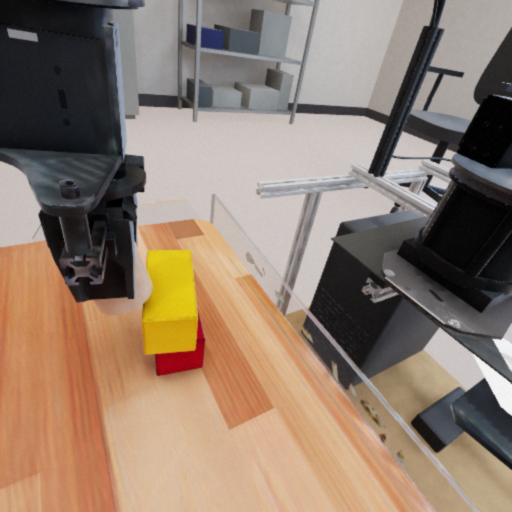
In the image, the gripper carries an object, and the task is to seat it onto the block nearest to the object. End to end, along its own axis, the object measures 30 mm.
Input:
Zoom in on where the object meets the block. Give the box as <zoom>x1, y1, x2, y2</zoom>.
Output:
<zoom>0, 180, 300, 480</zoom>
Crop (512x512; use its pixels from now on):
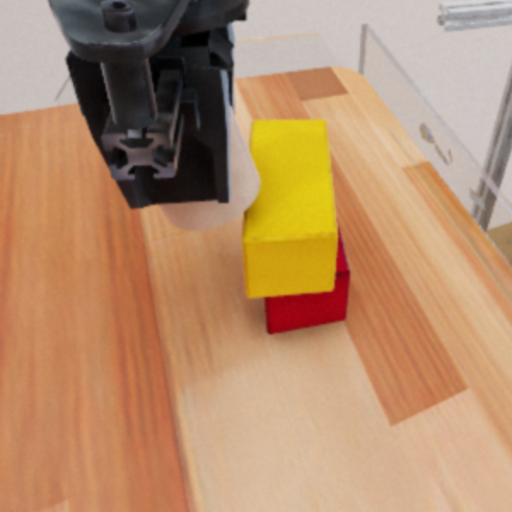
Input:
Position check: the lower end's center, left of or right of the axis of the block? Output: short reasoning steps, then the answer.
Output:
Lower end at (213, 194), block at (290, 169)
Gap along the axis ≈ 4.3 mm
Pushed straight on, it lands at (214, 204)
Its miss has a component of 77.6 px left
Scale that way ≈ 3.25 px/mm
Offset = 77.6 / 3.25 = 23.9 mm
So: Left
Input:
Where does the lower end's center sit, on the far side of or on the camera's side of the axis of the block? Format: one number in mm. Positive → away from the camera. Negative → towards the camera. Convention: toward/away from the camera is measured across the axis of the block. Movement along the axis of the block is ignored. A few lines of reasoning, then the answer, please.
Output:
Lower end at (213, 194), block at (290, 169)
Gap along the axis ≈ 4.3 mm
Pushed straight on, it lands at (214, 204)
Its miss has a component of 27.5 px towards the camera
Scale that way ≈ 2.09 px/mm
Offset = 27.5 / 2.09 = 13.2 mm
So: -13.2
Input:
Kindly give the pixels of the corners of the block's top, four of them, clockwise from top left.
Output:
(250, 117), (326, 117), (339, 233), (241, 239)
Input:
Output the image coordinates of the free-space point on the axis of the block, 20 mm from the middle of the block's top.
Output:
(289, 122)
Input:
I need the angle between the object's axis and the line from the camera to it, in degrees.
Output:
50
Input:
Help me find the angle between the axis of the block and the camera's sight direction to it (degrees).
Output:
49
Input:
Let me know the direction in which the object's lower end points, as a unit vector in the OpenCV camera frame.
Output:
[0.07, 0.77, 0.64]
